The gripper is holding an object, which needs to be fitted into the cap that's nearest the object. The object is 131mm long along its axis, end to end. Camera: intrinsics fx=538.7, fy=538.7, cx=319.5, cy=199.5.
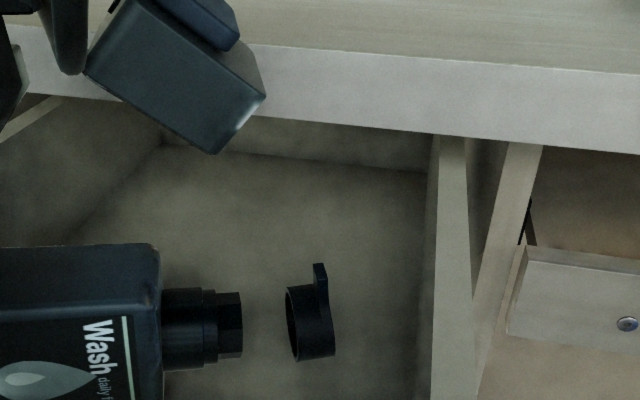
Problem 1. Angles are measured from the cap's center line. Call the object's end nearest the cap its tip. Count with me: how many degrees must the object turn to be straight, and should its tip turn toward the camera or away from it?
3.2 degrees, toward the camera.
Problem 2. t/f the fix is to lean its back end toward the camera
false
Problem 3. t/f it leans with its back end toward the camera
true
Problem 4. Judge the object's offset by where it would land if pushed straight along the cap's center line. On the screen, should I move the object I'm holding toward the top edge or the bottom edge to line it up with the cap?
bottom
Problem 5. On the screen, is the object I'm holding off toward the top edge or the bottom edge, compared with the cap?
top
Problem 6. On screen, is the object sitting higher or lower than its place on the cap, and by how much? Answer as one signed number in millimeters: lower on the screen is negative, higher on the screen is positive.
+3 mm
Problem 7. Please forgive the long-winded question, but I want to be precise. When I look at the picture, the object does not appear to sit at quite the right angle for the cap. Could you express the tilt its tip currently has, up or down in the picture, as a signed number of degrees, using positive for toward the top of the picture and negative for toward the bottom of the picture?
-4.5°
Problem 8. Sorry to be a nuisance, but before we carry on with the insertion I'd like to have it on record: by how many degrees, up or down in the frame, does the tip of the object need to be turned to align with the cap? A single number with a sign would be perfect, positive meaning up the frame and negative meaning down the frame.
+4.5°
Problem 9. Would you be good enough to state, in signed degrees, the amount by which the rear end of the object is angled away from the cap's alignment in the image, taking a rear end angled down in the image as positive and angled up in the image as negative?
-4.5°
